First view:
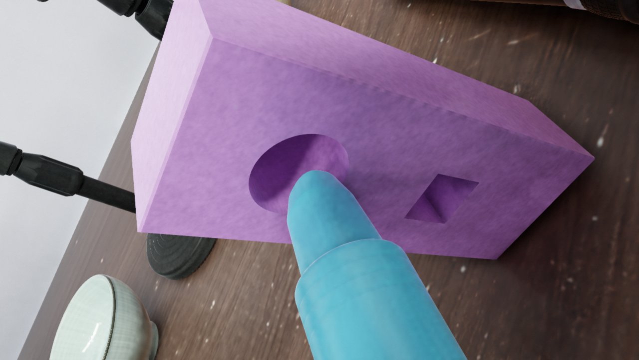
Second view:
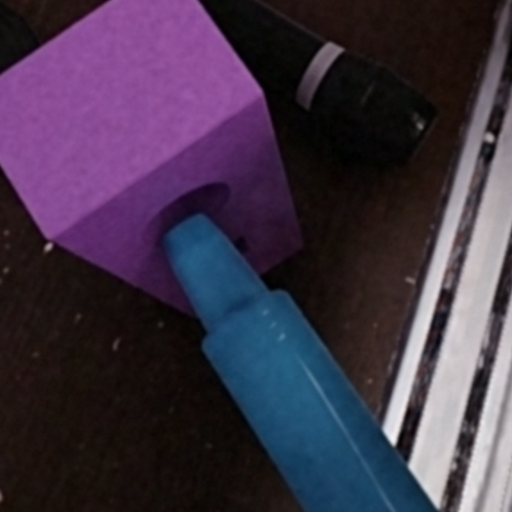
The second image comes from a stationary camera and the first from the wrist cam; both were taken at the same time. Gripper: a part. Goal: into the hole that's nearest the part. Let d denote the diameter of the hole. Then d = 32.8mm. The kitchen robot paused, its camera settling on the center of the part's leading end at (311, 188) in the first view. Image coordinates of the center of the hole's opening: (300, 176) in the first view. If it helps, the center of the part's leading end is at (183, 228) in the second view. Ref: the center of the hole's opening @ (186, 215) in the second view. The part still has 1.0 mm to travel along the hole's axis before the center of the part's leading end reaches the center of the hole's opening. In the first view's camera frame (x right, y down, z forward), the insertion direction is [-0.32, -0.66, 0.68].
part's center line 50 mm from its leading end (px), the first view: (370, 324)
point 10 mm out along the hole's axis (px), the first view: (310, 198)
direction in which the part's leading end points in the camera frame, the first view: [-0.31, -0.66, 0.69]
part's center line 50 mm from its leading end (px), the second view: (268, 356)
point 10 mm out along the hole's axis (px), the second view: (203, 241)
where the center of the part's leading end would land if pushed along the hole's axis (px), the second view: (182, 226)
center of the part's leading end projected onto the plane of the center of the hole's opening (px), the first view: (310, 186)

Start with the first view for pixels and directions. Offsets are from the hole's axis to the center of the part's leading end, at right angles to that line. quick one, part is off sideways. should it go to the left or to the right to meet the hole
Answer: to the left

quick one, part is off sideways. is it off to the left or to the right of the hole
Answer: to the right

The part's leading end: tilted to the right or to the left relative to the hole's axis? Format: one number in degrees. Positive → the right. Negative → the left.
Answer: 1

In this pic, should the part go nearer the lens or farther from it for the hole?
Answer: Nearer

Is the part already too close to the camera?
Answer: No

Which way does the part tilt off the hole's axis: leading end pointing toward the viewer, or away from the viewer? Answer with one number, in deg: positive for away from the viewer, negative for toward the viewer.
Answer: 1

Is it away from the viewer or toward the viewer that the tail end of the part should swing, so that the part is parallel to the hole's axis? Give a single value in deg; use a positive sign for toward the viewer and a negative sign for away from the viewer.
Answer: -1

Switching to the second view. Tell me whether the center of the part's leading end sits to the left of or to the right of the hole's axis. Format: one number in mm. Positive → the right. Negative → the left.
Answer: -3.1
